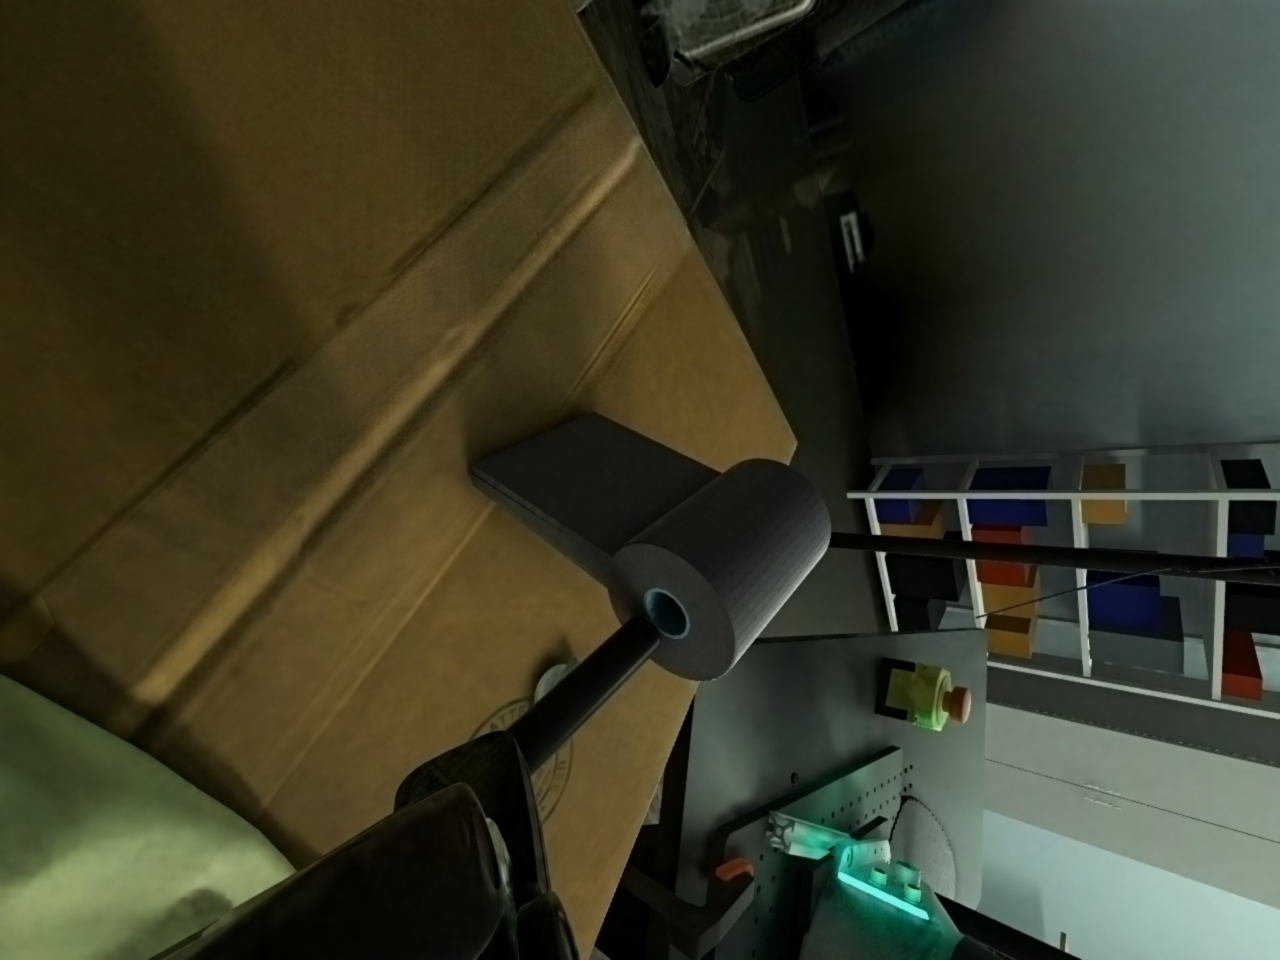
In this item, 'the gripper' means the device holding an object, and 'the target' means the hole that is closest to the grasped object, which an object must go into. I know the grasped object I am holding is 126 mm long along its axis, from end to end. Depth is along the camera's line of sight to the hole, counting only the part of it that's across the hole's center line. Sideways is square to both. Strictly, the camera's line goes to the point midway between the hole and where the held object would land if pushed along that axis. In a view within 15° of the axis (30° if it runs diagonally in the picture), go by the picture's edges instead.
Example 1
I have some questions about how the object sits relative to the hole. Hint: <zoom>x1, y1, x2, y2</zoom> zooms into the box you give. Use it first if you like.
<zoom>540, 550, 730, 740</zoom>
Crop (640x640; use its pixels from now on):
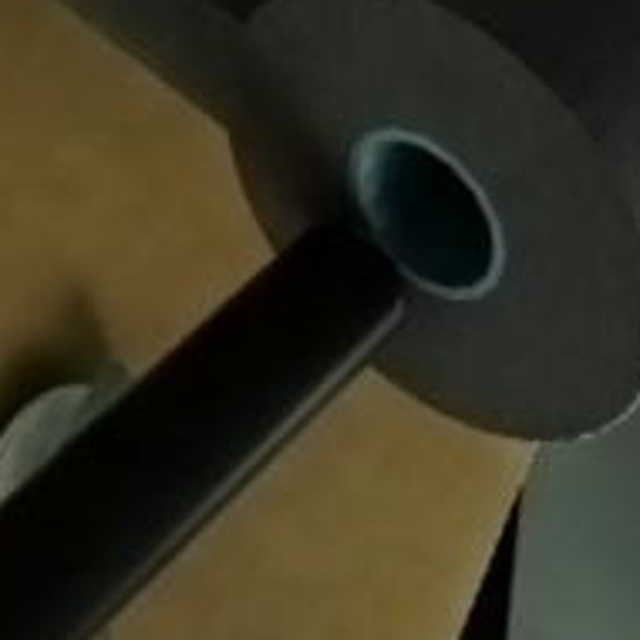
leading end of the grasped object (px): (365, 268)
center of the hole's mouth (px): (423, 215)
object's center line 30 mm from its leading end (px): (79, 541)
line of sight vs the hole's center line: 53°
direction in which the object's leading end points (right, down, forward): [0.64, -0.42, 0.64]
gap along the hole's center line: 1.1 mm
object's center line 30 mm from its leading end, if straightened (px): (85, 532)
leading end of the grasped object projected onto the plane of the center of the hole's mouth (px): (374, 260)

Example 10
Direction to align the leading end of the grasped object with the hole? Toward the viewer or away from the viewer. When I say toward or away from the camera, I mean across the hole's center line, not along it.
toward

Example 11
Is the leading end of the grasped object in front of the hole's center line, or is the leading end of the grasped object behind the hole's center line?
behind

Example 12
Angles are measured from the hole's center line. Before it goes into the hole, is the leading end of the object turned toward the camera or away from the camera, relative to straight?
toward

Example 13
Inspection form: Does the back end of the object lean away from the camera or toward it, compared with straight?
The back end leans 3° away from the camera.
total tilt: 3°
